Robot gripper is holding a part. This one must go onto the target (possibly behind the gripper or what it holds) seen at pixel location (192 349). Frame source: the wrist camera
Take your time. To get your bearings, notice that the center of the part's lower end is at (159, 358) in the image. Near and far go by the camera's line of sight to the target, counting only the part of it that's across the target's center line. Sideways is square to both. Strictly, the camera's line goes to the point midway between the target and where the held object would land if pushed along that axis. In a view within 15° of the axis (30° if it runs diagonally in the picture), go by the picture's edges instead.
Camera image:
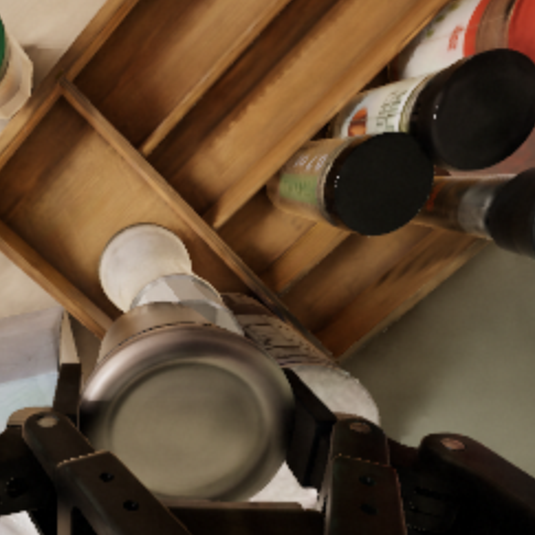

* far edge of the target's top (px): (213, 390)
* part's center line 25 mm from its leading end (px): (168, 384)
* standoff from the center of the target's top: 4 mm
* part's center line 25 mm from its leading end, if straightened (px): (169, 384)
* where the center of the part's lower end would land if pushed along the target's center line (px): (157, 355)
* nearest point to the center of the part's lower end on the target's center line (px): (194, 352)
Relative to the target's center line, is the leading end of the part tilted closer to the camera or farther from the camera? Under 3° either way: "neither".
neither
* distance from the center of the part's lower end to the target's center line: 14 mm
